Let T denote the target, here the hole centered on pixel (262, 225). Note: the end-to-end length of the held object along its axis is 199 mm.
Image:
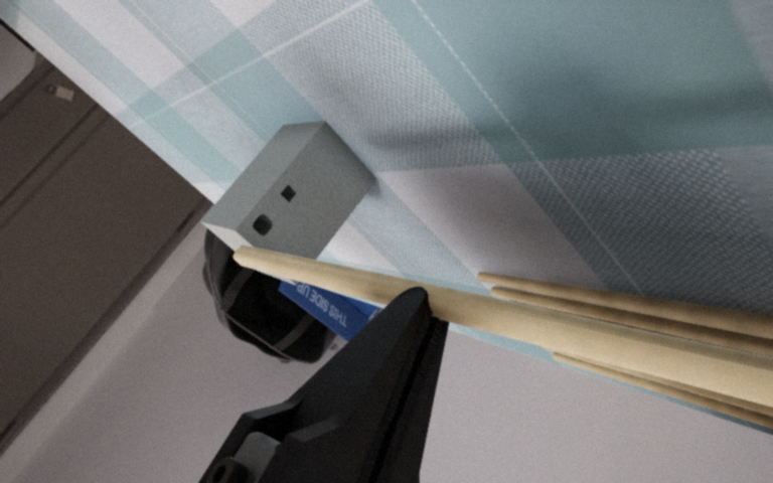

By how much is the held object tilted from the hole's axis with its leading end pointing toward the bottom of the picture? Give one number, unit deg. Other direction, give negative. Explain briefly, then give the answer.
Leading end at [242, 255]
50 mm back along its center line: [316, 273]
If it were straight, that would be at [320, 281]
The difference has a component of 7.4 px toward the top of the picture
At about 4.12 px/mm, that's 7.4 / 4.12 = 1.8 mm
Its rear end leans asin(1.8 / 50) = 2° that way, so its leading end points toward the bottom of the picture
So: 2

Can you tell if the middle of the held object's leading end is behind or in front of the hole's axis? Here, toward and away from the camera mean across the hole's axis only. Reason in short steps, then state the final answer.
Leading end at [242, 255], hole at [262, 225]
Gap along the axis ≈ 25.9 mm
Pushed straight in, it lands at [214, 245]
Its miss has a component of 41.2 px toward the viewer
Scale that way ≈ 2.7 px/mm
Offset = 41.2 / 2.7 = 15.3 mm
So: In front

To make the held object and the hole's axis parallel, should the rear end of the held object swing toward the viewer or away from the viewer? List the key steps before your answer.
If it were straight, the held object would be seen about 23° from end-on
It's seen about 21° from end-on
Its rear end leans 23 - 21 = 2° toward the viewer, so its leading end points away from the viewer
So: Away
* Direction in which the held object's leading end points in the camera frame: [-0.55, -0.07, 0.83]
